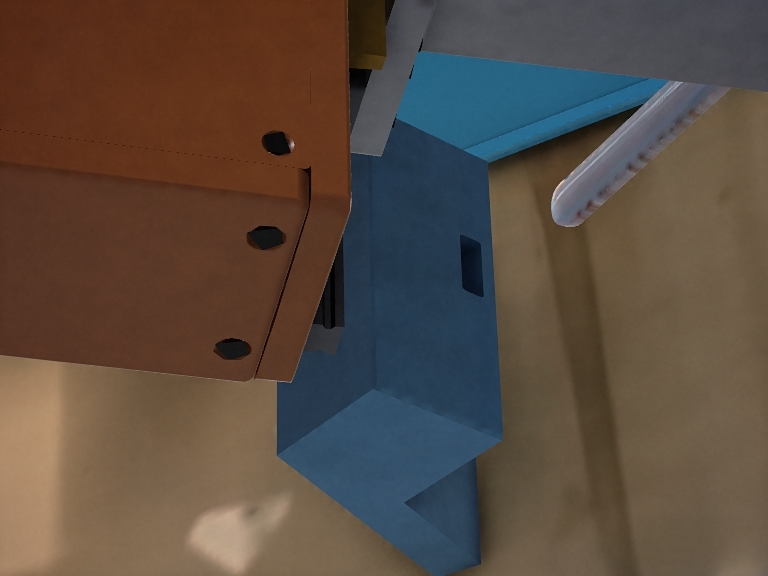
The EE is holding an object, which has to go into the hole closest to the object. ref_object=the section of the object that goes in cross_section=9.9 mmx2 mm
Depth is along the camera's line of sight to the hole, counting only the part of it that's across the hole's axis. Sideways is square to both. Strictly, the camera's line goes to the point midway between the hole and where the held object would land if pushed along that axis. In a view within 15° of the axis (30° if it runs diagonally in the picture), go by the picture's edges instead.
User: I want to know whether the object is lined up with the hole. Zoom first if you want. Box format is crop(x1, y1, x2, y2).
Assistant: crop(420, 50, 700, 330)
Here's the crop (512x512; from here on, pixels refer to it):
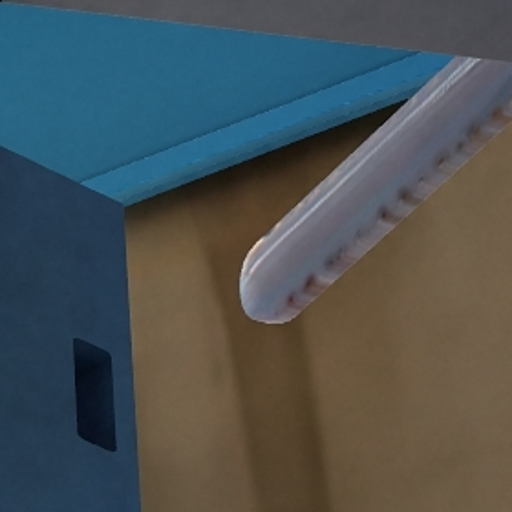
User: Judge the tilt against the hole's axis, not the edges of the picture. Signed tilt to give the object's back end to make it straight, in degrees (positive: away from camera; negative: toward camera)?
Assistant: +2°
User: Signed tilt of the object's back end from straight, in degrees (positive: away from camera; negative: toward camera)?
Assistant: -2°
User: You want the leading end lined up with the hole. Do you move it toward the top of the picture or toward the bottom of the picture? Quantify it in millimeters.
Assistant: Up, 1 mm
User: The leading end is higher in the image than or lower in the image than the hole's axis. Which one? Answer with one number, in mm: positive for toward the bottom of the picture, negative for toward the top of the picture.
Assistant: 1
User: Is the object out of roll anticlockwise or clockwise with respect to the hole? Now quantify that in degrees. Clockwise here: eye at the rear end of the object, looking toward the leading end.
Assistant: Anticlockwise, 8°
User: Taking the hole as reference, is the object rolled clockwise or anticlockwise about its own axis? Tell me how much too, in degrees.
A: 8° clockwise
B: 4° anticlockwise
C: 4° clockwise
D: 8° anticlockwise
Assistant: D
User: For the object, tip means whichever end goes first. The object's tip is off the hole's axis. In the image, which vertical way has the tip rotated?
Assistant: Down
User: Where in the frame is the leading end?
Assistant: (246, 302)
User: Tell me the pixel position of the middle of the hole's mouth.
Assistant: (94, 394)
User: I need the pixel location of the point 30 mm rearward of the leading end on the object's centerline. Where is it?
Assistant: (424, 139)
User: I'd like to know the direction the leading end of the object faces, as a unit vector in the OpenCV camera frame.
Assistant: [-0.54, 0.52, 0.66]
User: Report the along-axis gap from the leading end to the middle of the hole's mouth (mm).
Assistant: 23 mm
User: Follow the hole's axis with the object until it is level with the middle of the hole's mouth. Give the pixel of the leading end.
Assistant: (105, 403)
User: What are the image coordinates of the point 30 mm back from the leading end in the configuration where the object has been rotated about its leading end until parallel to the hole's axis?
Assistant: (447, 160)
